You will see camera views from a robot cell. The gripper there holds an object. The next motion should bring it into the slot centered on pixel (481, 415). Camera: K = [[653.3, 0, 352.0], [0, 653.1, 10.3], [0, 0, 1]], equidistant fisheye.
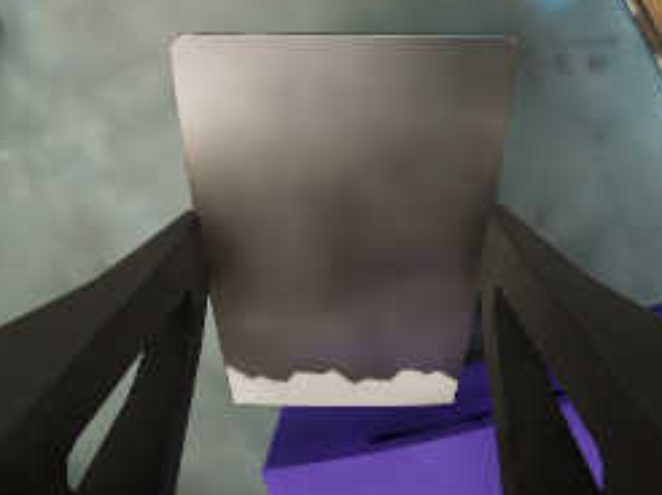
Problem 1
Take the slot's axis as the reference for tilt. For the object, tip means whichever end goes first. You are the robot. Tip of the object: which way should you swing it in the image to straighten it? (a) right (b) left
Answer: a
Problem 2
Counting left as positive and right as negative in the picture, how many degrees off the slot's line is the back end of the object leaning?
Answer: -11.3°
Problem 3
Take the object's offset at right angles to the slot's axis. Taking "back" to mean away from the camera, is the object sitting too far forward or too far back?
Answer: too far back
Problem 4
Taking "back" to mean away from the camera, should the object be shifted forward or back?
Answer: forward
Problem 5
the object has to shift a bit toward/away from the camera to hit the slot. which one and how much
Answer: toward, 4.5 mm
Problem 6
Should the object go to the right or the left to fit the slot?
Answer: It should go to the right.
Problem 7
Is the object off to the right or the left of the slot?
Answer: It's off to the left.
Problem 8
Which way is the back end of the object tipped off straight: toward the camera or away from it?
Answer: The back end is tipped toward the camera.
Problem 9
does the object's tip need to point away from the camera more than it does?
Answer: no
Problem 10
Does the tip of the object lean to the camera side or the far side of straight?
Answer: It leans to the far side, by 33.2°.
